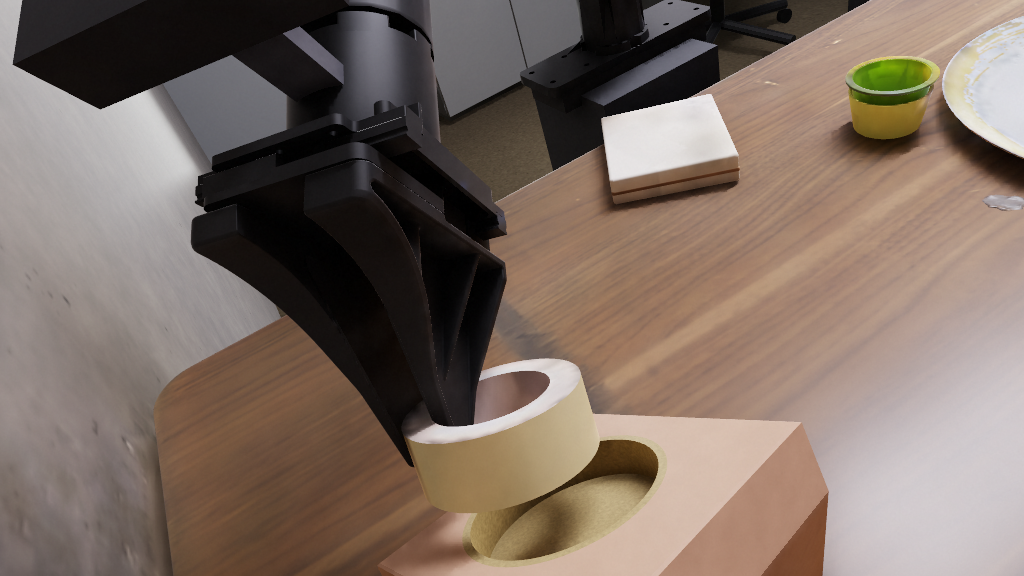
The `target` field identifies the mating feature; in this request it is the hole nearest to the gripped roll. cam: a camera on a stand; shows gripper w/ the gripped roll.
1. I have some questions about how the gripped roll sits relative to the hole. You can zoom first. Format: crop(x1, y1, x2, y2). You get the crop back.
crop(260, 116, 720, 576)
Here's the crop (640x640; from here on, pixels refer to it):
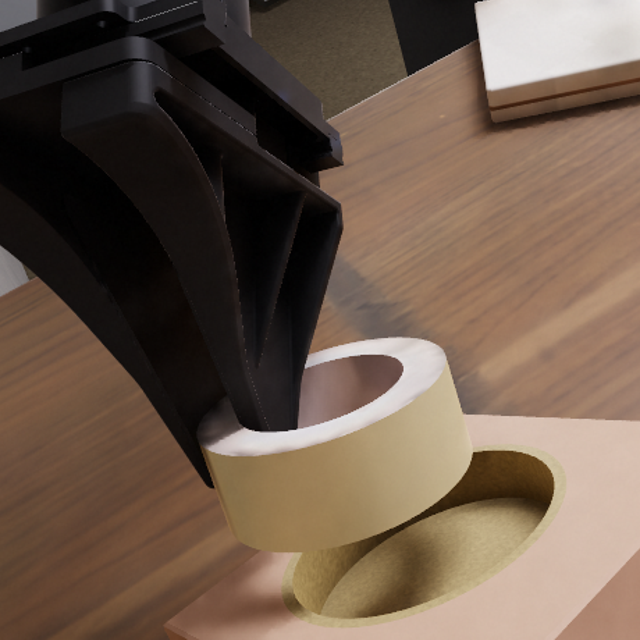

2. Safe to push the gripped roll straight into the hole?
No. Tilt the gripped roll's rear end 6° left and 4° away from the camera, pivoting on its leading end. Move the gripped roll 12.0 mm right and 14.8 mm toward the camera. Then push it straight in.

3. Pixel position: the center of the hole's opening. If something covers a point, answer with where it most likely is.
(420, 525)

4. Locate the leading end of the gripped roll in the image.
(349, 477)

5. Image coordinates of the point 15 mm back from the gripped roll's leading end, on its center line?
(333, 428)

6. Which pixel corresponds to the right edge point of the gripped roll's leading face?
(467, 435)

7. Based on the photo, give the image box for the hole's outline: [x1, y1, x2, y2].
[292, 450, 554, 618]

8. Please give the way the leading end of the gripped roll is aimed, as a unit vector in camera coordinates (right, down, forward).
[0.29, 0.94, 0.19]

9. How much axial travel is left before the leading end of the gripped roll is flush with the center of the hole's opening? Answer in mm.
14.6 mm

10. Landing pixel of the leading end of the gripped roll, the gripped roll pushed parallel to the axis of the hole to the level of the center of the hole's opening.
(370, 523)

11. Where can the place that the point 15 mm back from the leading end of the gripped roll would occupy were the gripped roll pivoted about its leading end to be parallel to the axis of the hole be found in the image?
(327, 429)
